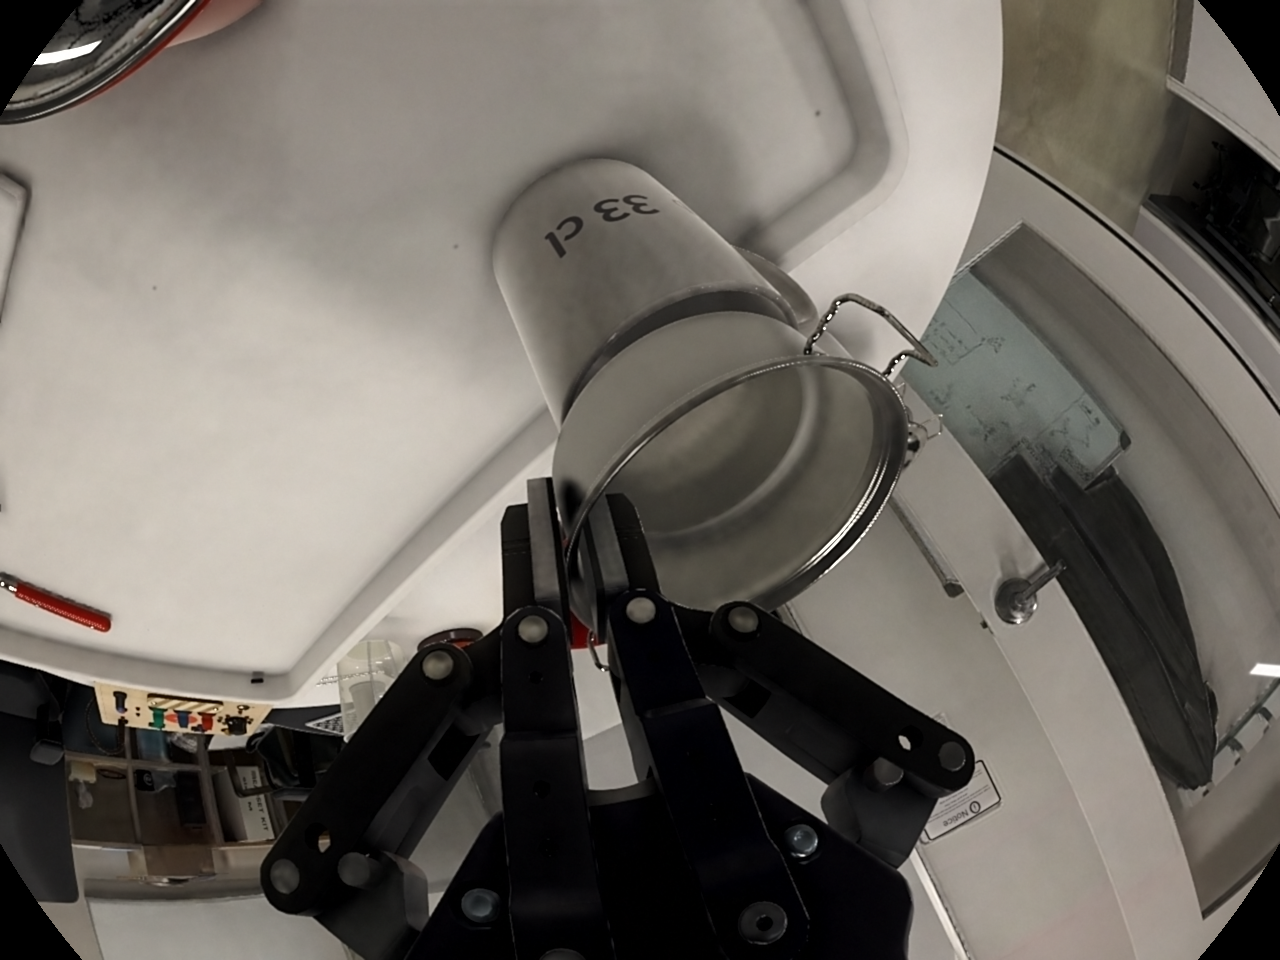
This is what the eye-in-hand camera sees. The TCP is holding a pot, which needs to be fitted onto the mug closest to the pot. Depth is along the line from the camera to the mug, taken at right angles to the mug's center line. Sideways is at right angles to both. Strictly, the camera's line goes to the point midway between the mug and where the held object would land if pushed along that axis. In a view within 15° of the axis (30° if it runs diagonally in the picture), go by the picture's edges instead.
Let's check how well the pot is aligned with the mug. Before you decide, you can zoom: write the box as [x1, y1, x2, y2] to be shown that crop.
[440, 70, 960, 590]
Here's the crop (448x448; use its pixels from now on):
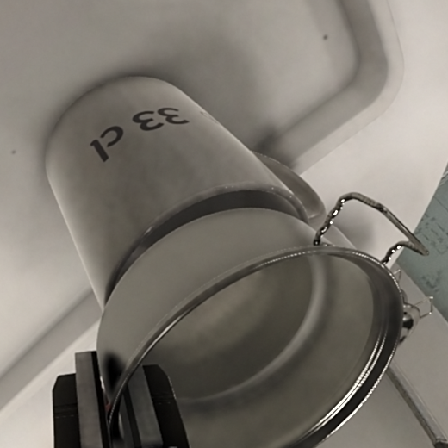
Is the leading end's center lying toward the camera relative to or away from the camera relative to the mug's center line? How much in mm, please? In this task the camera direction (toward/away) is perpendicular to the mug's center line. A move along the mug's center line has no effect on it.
5.4 mm away
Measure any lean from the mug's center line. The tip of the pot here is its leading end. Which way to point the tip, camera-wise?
Toward the camera.
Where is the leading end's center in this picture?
(219, 320)
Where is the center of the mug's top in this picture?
(215, 281)
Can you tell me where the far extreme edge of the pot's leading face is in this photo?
(257, 377)
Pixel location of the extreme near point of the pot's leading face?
(160, 236)
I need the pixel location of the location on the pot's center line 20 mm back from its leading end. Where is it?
(245, 358)
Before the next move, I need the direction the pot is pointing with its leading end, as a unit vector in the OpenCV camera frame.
[-0.35, -0.65, 0.68]
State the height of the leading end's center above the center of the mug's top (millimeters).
11.5
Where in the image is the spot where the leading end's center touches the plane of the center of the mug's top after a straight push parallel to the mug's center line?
(205, 297)
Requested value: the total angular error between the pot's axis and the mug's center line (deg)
12
